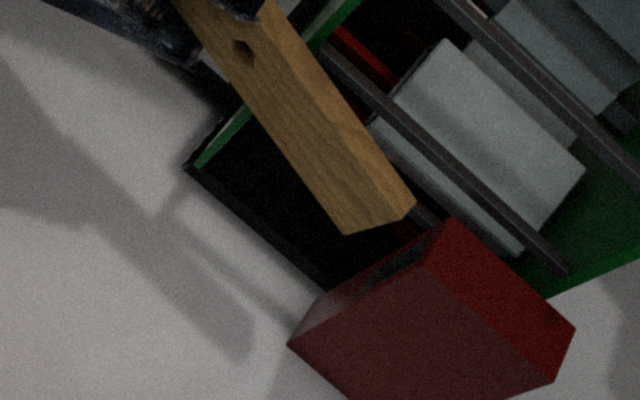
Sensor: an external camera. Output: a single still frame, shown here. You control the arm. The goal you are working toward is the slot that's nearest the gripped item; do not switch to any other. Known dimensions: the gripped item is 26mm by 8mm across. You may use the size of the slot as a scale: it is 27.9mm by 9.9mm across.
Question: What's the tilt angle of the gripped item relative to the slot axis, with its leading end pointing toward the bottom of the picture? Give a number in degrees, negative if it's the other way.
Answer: 11
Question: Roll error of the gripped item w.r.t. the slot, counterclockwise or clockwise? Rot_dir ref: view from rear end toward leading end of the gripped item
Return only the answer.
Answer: clockwise
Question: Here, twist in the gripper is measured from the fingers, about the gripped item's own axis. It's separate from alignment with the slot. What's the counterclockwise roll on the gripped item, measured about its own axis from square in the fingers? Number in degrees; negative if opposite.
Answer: -5
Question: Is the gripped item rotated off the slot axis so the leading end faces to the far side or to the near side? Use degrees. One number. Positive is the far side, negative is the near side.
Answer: 4
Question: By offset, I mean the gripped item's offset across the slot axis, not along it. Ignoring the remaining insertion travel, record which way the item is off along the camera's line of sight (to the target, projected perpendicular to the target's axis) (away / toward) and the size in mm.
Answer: Toward, 10.7 mm
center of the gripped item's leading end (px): (380, 219)
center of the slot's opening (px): (394, 265)
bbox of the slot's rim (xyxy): [360, 235, 430, 293]
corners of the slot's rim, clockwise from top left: (374, 269), (430, 235), (415, 260), (360, 293)
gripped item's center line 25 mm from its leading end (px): (324, 144)
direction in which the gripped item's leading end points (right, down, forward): [0.58, 0.79, 0.20]
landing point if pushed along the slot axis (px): (417, 253)
